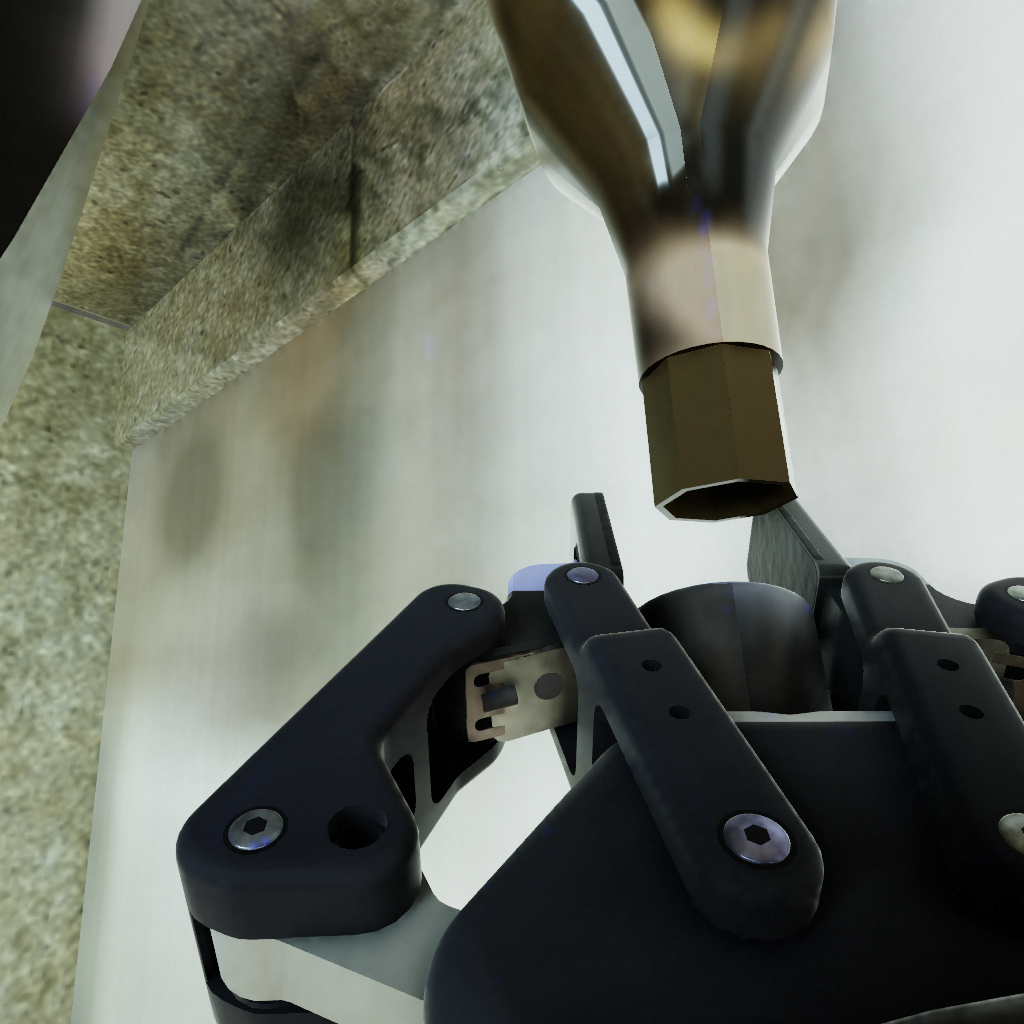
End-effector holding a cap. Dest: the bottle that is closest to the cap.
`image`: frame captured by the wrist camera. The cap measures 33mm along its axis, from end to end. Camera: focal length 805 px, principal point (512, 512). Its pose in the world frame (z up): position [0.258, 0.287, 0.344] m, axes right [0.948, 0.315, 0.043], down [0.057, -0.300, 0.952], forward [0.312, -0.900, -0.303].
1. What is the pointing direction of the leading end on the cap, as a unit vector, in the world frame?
[0.12, -0.20, -0.97]
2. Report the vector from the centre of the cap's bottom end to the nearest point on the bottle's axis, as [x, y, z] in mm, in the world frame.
[5.5, -1.0, 0.0]
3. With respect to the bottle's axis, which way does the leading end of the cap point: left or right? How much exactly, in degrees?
1° left
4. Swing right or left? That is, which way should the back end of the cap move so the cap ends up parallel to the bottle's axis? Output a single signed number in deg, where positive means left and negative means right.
1
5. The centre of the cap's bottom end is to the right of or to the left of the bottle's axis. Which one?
left
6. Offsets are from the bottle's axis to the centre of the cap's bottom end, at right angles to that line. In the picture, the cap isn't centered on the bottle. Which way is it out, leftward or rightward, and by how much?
Leftward, 4 mm
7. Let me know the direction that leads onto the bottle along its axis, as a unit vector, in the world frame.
[0.00, 0.00, -1.00]
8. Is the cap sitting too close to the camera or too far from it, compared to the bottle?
Too close
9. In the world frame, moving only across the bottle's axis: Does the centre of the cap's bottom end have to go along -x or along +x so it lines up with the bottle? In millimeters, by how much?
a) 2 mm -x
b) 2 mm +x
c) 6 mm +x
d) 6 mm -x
c
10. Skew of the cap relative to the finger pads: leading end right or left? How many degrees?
0°
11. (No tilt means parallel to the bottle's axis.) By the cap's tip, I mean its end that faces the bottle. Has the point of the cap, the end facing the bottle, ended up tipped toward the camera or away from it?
Away from it
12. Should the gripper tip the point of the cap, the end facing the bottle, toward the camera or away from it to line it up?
Toward the camera
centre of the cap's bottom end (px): (716, 616)
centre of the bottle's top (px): (726, 502)
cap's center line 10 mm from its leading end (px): (724, 673)
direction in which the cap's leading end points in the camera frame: [0.01, -0.86, 0.51]
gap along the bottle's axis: 21 mm
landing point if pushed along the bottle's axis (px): (702, 499)
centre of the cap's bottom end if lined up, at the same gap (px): (741, 618)
